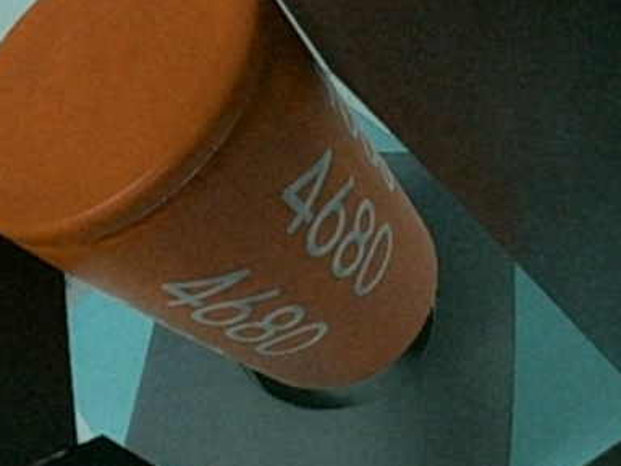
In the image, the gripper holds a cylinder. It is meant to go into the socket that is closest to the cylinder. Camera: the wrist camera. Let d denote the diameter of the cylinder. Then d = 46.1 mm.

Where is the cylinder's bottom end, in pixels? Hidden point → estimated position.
(330, 283)

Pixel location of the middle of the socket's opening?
(330, 308)

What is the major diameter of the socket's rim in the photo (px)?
209 px

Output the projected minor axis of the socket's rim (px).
190 px

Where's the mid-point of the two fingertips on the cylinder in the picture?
(146, 81)

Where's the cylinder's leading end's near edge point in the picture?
(367, 379)

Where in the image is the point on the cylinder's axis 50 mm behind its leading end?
(209, 176)

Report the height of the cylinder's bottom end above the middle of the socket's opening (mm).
23.6 mm

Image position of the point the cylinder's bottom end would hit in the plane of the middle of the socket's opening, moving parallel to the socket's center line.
(342, 315)

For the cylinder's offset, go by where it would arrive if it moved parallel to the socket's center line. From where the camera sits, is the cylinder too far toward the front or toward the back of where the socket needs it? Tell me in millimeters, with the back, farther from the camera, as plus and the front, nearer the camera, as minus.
-3.0 mm

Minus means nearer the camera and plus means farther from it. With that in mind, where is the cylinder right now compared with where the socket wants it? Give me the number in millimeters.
-3.0 mm

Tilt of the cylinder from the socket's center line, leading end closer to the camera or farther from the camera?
Closer

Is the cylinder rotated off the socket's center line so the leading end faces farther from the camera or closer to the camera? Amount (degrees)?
Closer, 5°

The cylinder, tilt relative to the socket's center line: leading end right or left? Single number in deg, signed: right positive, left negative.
13

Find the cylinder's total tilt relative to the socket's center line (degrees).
14°
